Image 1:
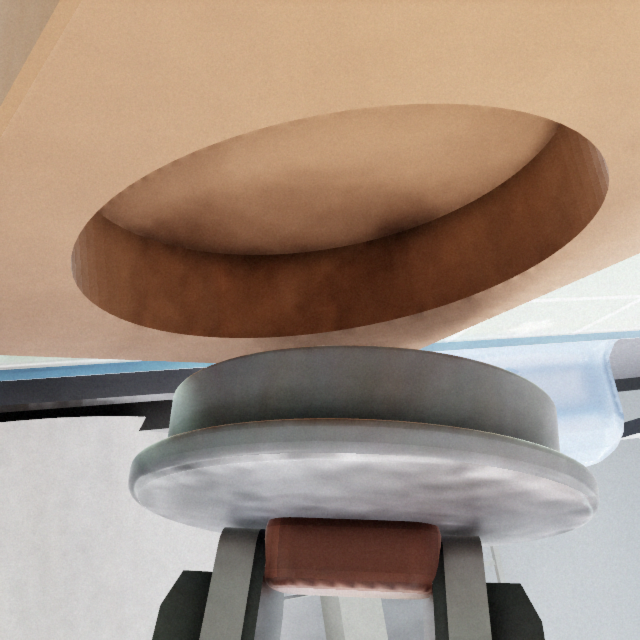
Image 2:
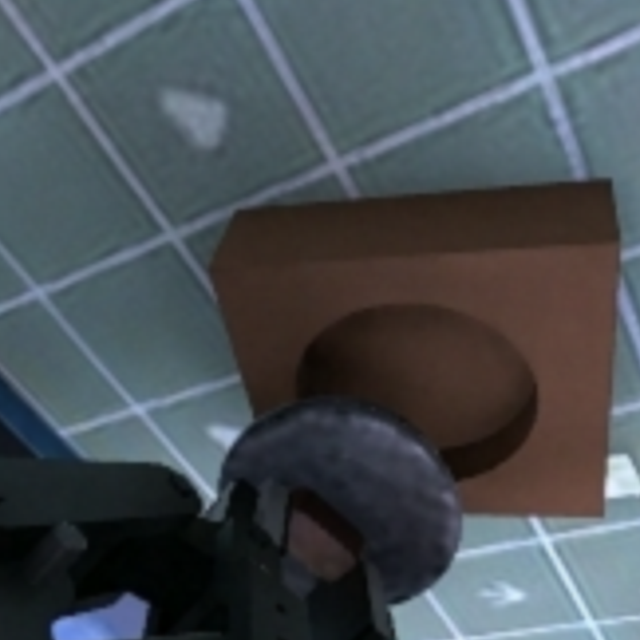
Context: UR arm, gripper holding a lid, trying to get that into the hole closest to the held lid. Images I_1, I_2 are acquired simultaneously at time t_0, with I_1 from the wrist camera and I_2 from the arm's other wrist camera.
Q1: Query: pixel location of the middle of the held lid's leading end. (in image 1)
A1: (361, 416)

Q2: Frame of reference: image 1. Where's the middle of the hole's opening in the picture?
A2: (342, 255)

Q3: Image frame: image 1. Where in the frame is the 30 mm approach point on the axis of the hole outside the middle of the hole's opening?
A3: (388, 515)

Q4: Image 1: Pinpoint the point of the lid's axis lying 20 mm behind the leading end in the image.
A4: (357, 566)

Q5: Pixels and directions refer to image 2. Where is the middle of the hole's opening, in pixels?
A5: (413, 402)

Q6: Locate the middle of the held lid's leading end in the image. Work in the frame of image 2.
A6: (346, 485)

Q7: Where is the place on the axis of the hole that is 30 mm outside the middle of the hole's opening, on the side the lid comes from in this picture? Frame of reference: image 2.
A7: (400, 491)

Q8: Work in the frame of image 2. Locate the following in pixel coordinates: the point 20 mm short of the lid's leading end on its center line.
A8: (328, 532)

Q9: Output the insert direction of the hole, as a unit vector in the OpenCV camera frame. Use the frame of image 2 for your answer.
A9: [0.18, -0.67, 0.72]

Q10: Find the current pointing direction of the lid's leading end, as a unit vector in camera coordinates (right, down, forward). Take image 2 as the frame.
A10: [0.25, -0.48, 0.84]

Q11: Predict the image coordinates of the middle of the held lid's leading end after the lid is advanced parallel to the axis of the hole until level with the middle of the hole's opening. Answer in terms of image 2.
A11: (355, 442)

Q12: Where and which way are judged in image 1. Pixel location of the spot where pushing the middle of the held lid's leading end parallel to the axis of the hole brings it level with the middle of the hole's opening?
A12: (343, 312)

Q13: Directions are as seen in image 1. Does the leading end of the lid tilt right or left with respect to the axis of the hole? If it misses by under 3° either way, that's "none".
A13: Right

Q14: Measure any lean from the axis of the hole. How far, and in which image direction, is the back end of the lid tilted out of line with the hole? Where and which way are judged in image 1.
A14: 11° to the left

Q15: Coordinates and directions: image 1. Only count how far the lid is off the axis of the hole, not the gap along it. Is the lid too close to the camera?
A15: No.

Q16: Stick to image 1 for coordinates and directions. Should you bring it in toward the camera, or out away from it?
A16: In toward the camera

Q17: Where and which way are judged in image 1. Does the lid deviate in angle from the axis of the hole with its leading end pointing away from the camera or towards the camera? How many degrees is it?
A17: Away, 8°

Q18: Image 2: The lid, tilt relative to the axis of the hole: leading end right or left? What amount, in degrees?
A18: Right, 5°

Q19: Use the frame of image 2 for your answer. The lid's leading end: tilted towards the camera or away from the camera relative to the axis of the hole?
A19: Away

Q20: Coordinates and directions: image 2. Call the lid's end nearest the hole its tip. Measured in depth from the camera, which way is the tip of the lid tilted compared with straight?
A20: Away from the camera
